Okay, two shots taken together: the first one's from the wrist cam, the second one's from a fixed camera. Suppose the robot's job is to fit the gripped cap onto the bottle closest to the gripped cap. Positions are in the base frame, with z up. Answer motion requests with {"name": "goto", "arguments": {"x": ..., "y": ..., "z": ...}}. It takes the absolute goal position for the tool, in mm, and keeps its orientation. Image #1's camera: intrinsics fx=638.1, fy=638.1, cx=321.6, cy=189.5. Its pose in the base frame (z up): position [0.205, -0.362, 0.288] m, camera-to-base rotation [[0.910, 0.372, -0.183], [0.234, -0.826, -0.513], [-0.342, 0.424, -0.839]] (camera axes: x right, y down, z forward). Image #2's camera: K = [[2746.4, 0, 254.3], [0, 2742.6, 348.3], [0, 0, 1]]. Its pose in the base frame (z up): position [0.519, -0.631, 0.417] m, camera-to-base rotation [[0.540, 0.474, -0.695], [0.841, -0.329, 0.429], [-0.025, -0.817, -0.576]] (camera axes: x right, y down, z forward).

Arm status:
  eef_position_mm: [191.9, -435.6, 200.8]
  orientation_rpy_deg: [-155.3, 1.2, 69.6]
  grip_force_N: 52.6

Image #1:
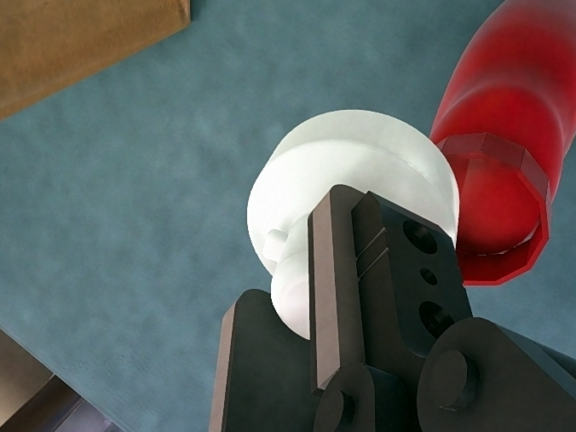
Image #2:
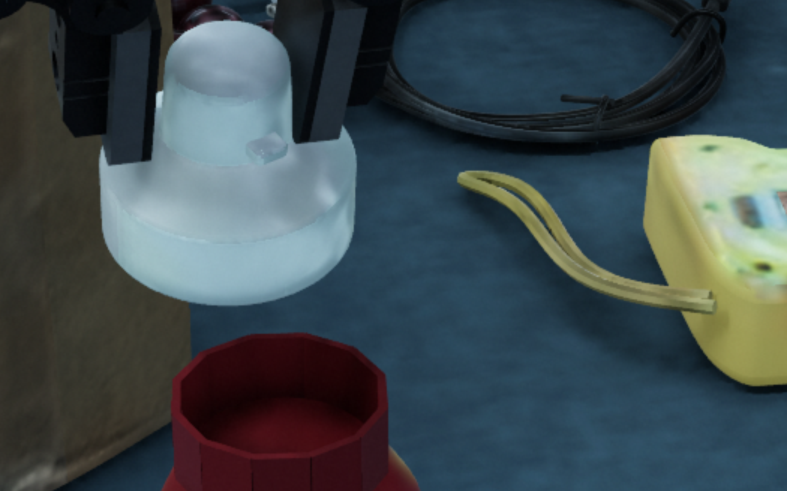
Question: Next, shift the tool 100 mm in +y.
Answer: {"name": "goto", "arguments": {"x": 191.9, "y": -335.6, "z": 200.8}}
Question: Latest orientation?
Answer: [-155.3, 1.2, 69.6]
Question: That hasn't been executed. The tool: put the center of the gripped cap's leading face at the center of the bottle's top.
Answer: {"name": "goto", "arguments": {"x": 216.0, "y": -441.6, "z": 182.6}}
